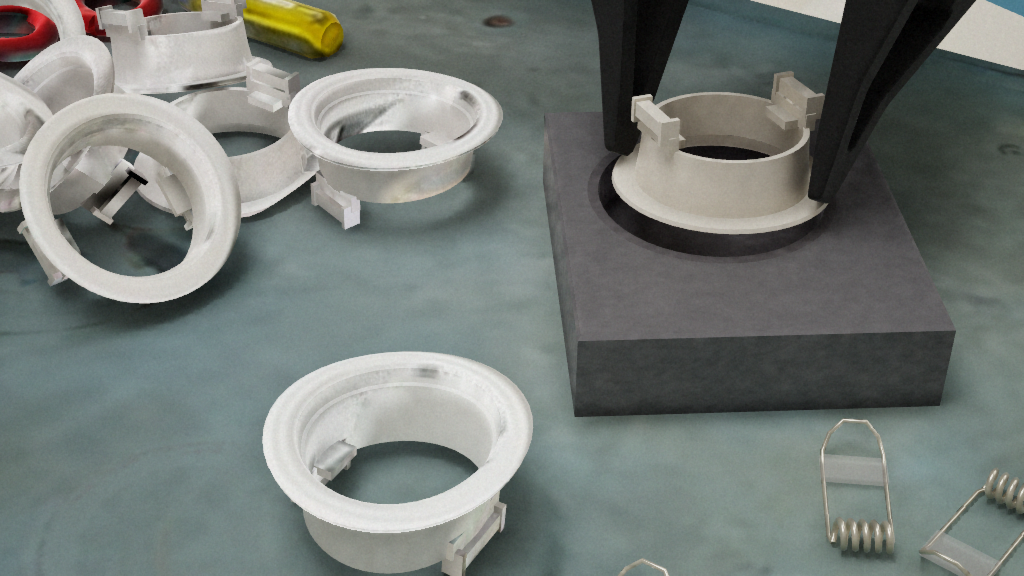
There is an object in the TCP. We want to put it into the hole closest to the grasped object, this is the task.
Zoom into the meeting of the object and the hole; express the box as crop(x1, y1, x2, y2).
crop(430, 10, 890, 470)
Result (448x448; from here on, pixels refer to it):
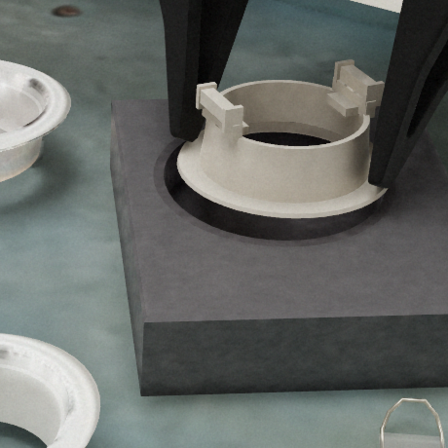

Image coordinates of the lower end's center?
(283, 169)

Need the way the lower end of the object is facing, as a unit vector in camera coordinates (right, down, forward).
[-0.01, 0.86, 0.52]

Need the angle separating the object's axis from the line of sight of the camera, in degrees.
63

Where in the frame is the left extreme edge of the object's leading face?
(177, 161)

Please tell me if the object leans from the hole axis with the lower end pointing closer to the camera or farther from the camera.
Closer

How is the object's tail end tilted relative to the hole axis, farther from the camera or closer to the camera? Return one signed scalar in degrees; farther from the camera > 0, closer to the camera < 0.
5

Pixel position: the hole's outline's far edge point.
(279, 122)

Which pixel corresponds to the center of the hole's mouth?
(273, 177)

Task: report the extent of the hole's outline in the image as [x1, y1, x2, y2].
[164, 122, 384, 240]

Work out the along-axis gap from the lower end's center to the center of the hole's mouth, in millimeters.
2.9

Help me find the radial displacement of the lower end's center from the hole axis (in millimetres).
2.7
